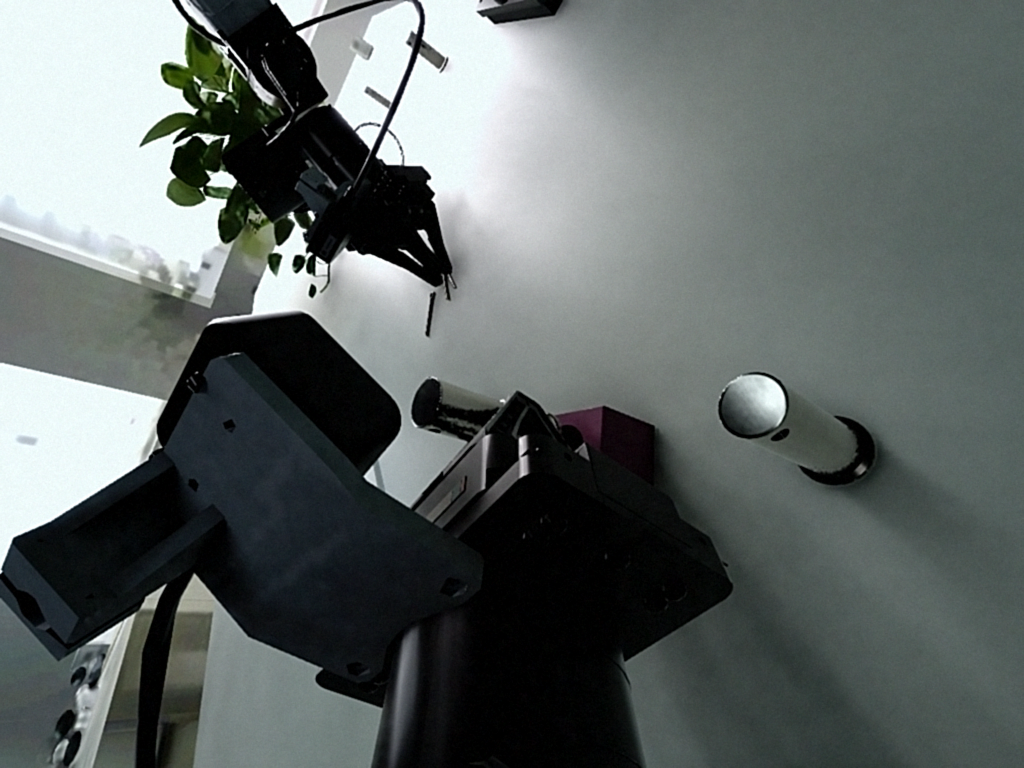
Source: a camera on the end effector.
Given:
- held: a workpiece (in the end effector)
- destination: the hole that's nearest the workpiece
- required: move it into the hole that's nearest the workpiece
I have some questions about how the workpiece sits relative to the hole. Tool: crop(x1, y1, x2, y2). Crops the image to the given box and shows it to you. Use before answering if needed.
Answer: crop(390, 340, 680, 630)
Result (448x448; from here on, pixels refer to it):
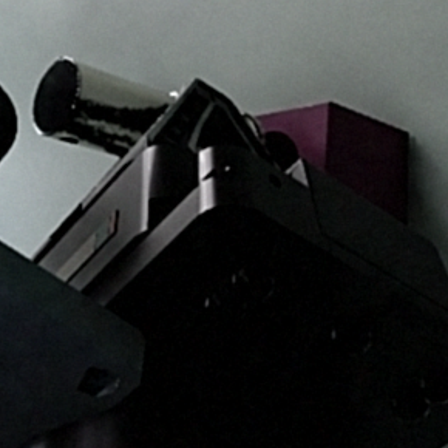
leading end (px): [235, 154]
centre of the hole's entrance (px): [267, 173]
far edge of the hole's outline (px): [240, 164]
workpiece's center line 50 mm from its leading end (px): [102, 111]
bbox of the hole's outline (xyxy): [237, 131, 299, 216]
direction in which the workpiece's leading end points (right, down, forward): [0.72, 0.29, 0.62]
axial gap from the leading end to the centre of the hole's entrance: 14 mm
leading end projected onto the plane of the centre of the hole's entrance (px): [268, 164]

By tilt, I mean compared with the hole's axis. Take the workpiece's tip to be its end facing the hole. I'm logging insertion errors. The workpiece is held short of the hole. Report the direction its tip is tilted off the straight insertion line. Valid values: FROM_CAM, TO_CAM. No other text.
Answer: FROM_CAM

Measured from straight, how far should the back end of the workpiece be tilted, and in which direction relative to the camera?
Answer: 4°, away from the camera
